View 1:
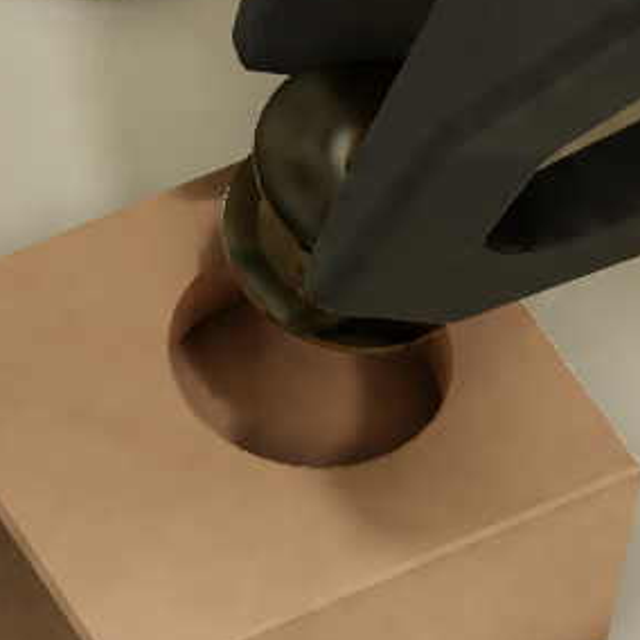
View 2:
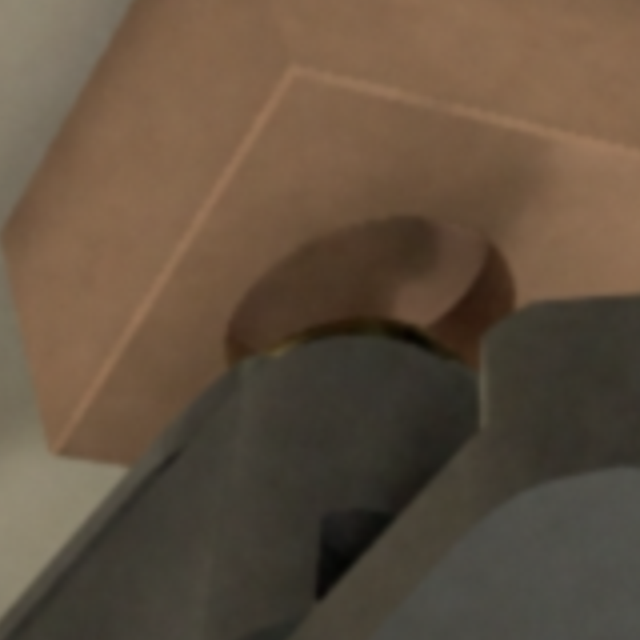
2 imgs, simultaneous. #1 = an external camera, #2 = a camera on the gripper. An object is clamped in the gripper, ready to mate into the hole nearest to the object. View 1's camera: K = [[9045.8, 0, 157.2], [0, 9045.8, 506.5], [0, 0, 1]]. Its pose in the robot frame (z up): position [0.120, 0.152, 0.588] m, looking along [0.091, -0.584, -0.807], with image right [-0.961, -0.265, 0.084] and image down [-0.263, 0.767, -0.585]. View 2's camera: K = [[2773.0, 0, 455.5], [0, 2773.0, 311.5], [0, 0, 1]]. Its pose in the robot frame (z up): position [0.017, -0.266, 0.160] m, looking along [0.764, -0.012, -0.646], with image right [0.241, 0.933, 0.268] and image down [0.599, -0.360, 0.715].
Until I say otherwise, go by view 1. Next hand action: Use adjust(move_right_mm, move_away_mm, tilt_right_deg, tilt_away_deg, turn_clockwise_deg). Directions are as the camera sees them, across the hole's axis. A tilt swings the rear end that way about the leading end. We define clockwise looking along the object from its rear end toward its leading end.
adjust(-1.5, -4.2, -9, 5, 0)
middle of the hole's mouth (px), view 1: (310, 351)
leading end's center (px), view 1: (347, 241)
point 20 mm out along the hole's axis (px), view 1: (336, 195)
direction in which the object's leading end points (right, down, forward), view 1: [-0.22, 0.49, 0.84]
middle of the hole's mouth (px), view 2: (371, 325)
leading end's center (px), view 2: (343, 430)
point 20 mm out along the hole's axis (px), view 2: (442, 529)
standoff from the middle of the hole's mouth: 9 mm
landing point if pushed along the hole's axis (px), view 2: (314, 339)
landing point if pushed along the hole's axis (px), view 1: (336, 312)
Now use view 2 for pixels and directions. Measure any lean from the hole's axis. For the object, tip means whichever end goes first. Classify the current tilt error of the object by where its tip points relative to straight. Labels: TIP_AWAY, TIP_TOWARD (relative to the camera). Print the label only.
TIP_AWAY
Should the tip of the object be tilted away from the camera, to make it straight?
No
